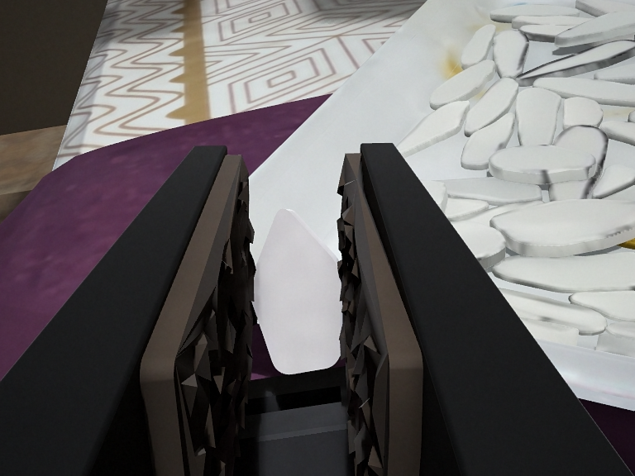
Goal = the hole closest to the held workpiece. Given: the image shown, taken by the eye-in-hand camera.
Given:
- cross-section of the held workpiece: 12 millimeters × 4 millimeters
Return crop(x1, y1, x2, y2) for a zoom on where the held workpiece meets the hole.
crop(160, 86, 550, 476)
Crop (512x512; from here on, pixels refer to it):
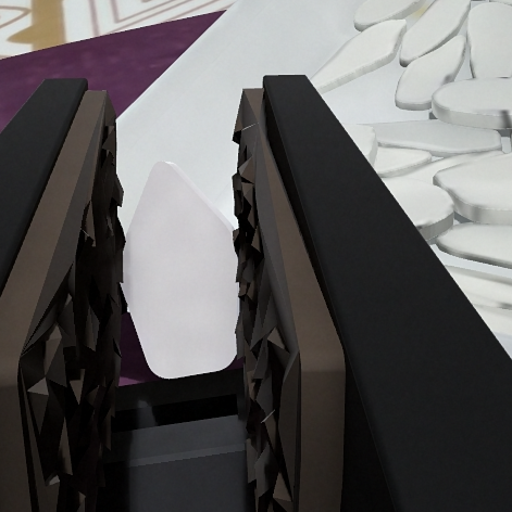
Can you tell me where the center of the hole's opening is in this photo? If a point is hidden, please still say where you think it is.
[170, 413]
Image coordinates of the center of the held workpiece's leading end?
[196, 371]
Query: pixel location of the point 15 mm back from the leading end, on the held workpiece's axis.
[176, 223]
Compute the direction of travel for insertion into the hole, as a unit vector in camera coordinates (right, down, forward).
[0.15, 0.98, 0.12]
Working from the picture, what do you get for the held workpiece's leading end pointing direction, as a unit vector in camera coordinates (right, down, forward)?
[0.14, 0.99, 0.00]
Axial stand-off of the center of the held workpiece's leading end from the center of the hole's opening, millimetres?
5.2 mm
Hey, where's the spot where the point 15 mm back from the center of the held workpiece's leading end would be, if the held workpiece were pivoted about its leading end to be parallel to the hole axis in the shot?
[173, 225]
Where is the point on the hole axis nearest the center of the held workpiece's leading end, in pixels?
[162, 366]
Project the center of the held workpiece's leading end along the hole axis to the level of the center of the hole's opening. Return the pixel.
[204, 420]
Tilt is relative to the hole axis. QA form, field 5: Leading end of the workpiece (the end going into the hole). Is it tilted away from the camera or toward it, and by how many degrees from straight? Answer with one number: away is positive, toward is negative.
-7°
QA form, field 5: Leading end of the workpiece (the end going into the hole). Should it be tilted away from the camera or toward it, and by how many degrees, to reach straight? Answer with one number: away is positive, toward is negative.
7°
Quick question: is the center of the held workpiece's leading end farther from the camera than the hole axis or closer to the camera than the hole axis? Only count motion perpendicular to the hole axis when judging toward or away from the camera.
closer
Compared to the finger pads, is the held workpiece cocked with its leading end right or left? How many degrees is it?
7° right
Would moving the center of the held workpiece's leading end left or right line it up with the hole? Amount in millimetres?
3.3 mm left
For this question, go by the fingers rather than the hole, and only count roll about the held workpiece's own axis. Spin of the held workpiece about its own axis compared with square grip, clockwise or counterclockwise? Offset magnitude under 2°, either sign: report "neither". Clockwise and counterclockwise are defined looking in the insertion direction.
clockwise
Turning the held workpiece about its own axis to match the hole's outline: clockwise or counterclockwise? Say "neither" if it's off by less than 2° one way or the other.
counterclockwise
